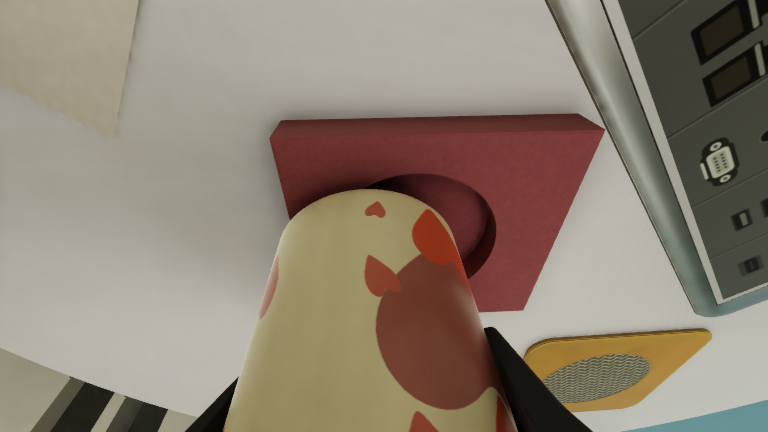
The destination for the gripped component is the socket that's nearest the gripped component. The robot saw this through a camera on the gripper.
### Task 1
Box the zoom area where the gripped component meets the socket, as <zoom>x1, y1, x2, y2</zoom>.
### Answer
<zoom>110, 32, 510, 432</zoom>
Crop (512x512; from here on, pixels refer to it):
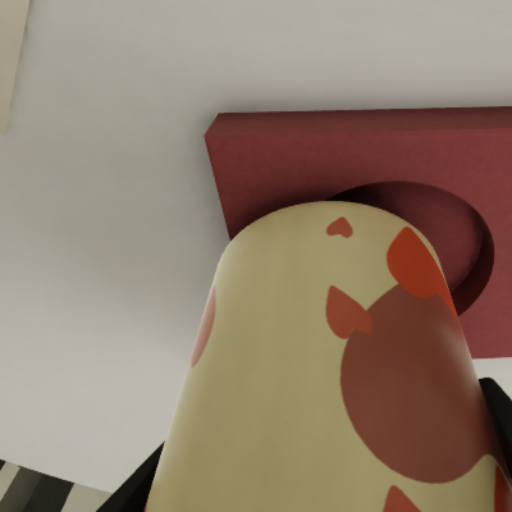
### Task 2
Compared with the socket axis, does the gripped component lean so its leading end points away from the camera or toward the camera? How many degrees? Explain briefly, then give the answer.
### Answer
If it were straight, the gripped component would be seen about 44° from end-on
It's seen about 49° from end-on
Its back end leans 49 - 44 = 5° away from the camera, so its leading end points toward the camera
Answer: Toward, 5°
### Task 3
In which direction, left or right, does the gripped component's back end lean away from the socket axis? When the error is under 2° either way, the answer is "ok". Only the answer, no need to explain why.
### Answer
ok
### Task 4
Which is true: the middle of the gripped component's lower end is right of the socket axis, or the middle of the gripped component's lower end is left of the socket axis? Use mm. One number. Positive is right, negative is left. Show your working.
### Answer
Leading end at [330, 284], socket at [386, 275]
Gap along the axis ≈ 3.7 mm
Pushed straight in, it lands at [330, 277]
Its miss has a component of 55.9 px left
Scale that way ≈ 2.64 px/mm
Offset = 55.9 / 2.64 = 21.2 mm
Answer: -21.2
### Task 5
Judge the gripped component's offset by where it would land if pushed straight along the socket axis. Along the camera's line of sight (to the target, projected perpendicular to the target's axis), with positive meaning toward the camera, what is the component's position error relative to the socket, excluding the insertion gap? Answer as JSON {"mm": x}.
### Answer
{"mm": 1.8}
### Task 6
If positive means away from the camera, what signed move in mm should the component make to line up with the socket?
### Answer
+1.8 mm
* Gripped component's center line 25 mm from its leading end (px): [331, 343]
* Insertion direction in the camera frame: [-0.05, -0.60, 0.80]
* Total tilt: 5°
